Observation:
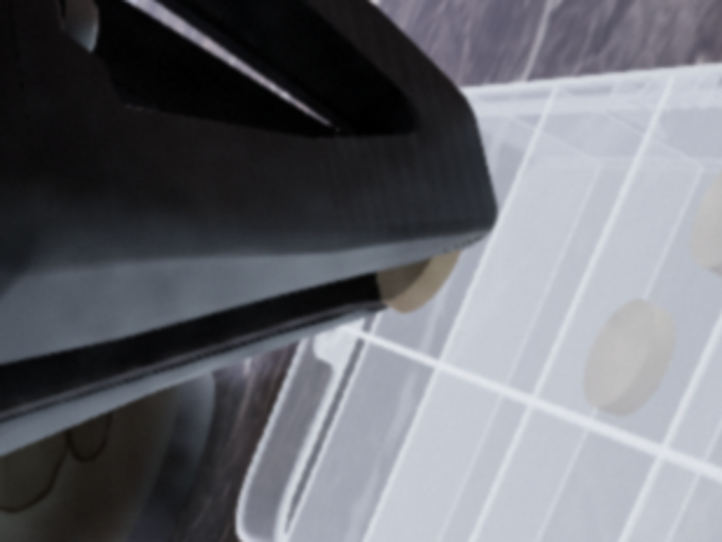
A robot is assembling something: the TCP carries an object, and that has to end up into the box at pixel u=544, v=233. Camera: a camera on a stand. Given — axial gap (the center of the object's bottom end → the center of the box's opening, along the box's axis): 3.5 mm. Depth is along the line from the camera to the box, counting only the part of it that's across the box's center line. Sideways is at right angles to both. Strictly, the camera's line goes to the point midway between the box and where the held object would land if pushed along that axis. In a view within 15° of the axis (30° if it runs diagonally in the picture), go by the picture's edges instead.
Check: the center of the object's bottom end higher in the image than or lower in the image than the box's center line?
Lower
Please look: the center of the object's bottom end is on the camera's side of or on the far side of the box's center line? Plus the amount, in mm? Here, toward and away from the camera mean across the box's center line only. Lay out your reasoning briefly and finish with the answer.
Leading end at [438, 268], box at [544, 233]
Gap along the axis ≈ 3.5 mm
Pushed straight in, it lands at [465, 281]
Its miss has a component of 51.3 px away from the camera
Scale that way ≈ 3.68 px/mm
Offset = 51.3 / 3.68 = 13.9 mm
=> Far side, 13.9 mm
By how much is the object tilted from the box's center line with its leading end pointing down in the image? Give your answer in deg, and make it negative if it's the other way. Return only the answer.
+7
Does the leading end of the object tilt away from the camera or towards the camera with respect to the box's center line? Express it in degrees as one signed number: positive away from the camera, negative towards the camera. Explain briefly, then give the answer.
Leading end at [438, 268]
10 mm back along its center line: [364, 222]
If it were straight, that would be at [355, 231]
The difference has a component of 3.3 px towards the camera
At about 2.82 px/mm, that's 3.3 / 2.82 = 1.2 mm
Its tail end leans asin(1.2 / 10) = 7° that way, so its leading end points away from the camera
=> +7
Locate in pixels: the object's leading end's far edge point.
[416, 256]
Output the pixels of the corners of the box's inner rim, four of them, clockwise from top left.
[556, 88], [669, 78], [532, 395], [441, 361]
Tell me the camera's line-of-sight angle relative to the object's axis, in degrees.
63°
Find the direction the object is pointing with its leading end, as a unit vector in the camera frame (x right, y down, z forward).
[0.79, 0.37, 0.49]
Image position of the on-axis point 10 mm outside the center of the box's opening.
[457, 191]
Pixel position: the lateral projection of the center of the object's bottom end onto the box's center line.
[515, 219]
